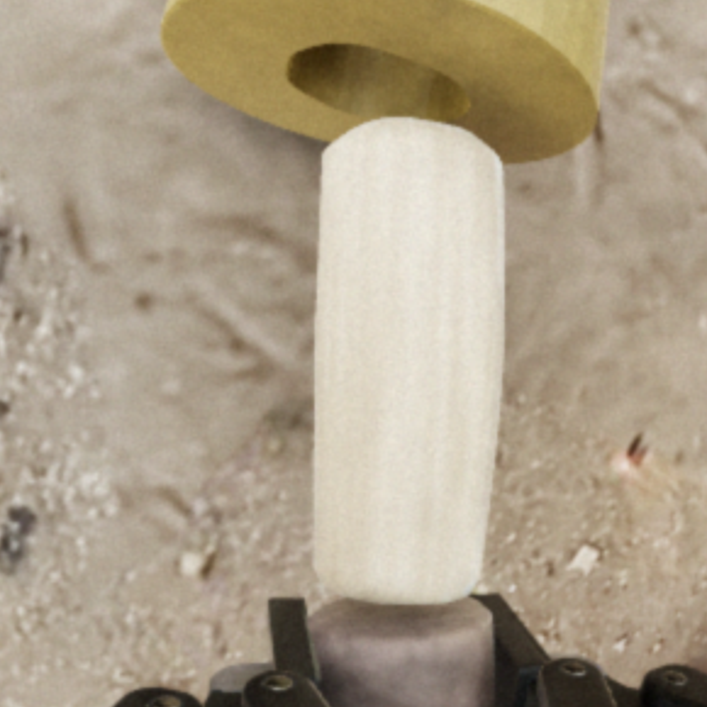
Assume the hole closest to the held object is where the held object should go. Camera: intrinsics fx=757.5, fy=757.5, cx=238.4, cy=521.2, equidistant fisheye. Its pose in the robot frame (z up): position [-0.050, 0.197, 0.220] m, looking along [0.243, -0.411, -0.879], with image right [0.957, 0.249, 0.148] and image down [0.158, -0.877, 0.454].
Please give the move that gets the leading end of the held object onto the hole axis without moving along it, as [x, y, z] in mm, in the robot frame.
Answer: [-6.4, -1.7, -6.9]
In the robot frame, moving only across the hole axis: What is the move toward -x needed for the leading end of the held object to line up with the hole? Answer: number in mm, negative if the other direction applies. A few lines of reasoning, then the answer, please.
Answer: Move to the right ≈ -8.4 mm, along [0.94, 0.08, 0.32]
Move away from the viewer ≈ 4.6 mm, along [0.33, -0.22, -0.92]
x: -8.4 × 0.94 + 4.6 × 0.33 = -6.4 mm
Answer: 6.4
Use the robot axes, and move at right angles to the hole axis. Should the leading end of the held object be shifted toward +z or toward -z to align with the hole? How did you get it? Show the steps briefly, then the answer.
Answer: Move to the right ≈ -8.4 mm, along [0.94, 0.08, 0.32]
Move away from the viewer ≈ 4.6 mm, along [0.33, -0.22, -0.92]
z: -8.4 × 0.32 + 4.6 × -0.92 = -6.9 mm
Answer: -z
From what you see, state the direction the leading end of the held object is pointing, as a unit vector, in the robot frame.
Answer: [-0.19, 0.92, -0.35]
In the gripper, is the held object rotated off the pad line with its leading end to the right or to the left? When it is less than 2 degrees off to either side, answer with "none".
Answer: none
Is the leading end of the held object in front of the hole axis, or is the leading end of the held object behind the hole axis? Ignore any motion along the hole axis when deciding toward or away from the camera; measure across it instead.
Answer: in front
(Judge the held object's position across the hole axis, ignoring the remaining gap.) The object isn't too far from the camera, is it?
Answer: No, it isn't.
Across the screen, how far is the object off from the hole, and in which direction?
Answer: 8.4 mm to the right
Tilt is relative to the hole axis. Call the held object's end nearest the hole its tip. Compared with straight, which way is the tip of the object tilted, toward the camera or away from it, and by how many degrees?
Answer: Away from the camera, 3°
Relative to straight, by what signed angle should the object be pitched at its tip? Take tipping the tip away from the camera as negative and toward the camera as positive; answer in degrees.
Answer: +3°
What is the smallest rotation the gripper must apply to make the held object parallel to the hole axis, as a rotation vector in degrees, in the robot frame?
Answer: [7, -3, -11]
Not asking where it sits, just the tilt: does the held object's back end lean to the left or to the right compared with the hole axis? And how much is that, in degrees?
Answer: right, 13 degrees
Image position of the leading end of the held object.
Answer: [405, 143]
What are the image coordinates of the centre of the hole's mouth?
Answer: [376, 87]
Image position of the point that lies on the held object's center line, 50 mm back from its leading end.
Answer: [412, 379]
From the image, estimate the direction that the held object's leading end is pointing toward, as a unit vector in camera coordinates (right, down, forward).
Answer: [0.00, -0.99, -0.11]
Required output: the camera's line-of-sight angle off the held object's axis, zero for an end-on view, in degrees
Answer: 68 degrees
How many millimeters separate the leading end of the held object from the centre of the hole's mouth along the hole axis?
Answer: 13.4 mm
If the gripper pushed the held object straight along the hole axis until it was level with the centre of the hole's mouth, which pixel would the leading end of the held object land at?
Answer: [416, 87]
